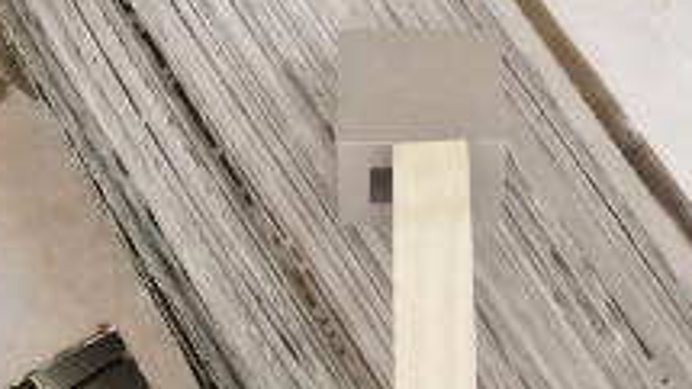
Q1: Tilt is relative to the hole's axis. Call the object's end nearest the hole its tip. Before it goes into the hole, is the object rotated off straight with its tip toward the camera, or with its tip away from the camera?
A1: It's rotated with its tip toward the camera.

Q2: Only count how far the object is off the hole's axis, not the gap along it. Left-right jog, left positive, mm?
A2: 3 mm

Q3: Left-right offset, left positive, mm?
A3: -3 mm

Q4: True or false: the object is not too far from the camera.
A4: True

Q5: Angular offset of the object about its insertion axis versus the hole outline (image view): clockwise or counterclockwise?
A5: counterclockwise

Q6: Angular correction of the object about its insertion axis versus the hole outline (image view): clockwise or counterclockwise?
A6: clockwise
